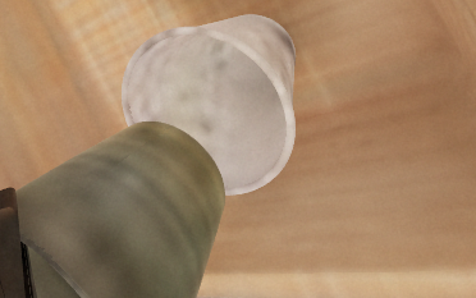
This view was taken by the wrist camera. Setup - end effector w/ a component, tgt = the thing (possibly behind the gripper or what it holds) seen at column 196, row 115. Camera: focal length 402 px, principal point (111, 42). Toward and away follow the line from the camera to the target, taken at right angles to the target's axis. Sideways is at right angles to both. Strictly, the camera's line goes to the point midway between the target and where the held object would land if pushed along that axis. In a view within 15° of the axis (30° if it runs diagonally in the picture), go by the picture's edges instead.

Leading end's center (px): (169, 172)
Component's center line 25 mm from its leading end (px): (139, 208)
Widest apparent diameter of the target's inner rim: 175 px
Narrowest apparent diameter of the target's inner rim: 140 px
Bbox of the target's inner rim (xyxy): [125, 34, 285, 190]
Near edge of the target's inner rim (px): (247, 55)
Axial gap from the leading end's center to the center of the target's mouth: 27 mm
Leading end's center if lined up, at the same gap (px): (171, 141)
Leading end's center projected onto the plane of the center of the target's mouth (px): (193, 143)
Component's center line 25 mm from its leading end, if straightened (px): (141, 206)
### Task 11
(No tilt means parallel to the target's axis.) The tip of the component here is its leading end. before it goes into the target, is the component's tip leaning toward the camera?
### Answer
yes
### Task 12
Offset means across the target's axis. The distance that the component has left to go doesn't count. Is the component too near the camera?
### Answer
No
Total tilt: 4°
